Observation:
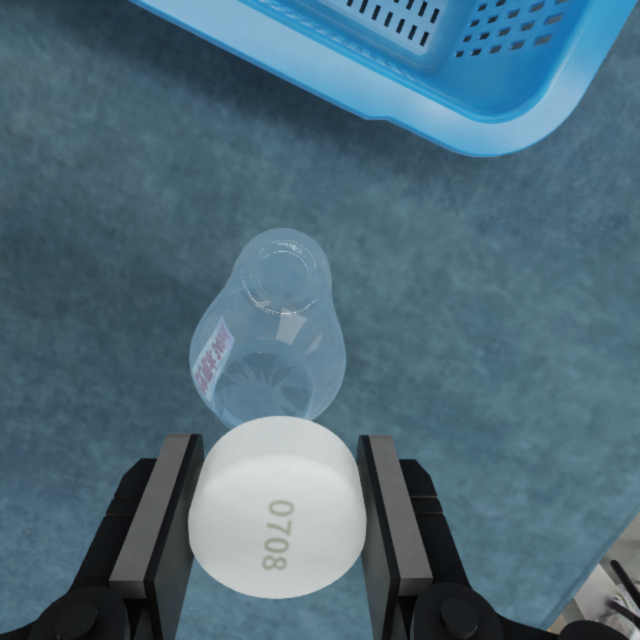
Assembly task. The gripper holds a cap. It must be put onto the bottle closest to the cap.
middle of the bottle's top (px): x=260, y=408
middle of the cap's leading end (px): x=280, y=480
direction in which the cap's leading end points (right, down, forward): [-0.04, -0.35, 0.94]
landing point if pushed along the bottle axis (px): x=287, y=393
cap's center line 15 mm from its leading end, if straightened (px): x=276, y=529
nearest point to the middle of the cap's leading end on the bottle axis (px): x=244, y=500

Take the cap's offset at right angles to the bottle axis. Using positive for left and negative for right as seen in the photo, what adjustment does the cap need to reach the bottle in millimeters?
+7.7 mm

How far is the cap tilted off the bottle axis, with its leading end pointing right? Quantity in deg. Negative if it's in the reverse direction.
-1

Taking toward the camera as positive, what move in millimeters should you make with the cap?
-6.5 mm
